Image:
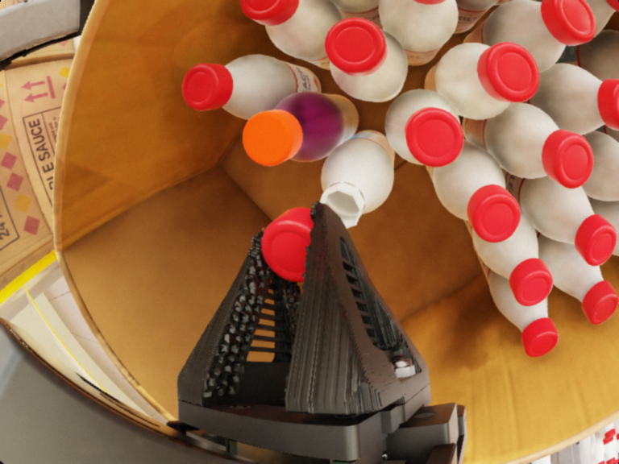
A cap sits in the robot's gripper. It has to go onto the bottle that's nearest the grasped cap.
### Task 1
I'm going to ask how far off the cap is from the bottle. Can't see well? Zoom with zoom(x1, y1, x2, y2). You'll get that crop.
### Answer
zoom(240, 140, 400, 300)
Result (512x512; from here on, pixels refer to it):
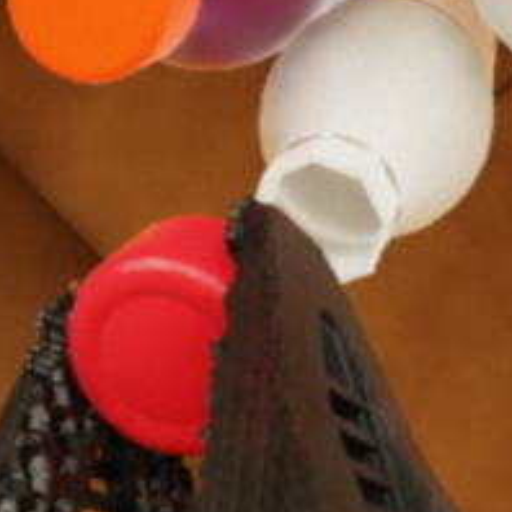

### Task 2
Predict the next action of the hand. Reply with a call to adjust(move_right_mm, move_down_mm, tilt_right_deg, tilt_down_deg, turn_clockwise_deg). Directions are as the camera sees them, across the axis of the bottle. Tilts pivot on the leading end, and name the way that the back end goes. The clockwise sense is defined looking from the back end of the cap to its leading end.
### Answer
adjust(9.3, -2.9, 2, 4, 0)

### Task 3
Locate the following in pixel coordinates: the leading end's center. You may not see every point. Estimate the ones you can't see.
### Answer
(205, 317)

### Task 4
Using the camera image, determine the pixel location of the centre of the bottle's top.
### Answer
(318, 223)

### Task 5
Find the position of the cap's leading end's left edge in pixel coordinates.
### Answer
(109, 300)

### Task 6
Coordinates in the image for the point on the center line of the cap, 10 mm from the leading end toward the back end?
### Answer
(176, 349)

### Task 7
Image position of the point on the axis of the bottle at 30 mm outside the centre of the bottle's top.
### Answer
(271, 309)

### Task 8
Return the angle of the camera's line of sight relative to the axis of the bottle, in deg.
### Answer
26°

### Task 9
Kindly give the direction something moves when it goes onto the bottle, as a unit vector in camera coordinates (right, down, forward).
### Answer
[0.31, -0.45, 0.84]

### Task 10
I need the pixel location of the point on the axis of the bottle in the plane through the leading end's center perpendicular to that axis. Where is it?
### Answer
(270, 309)

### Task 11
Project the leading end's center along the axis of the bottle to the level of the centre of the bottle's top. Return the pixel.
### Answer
(263, 232)
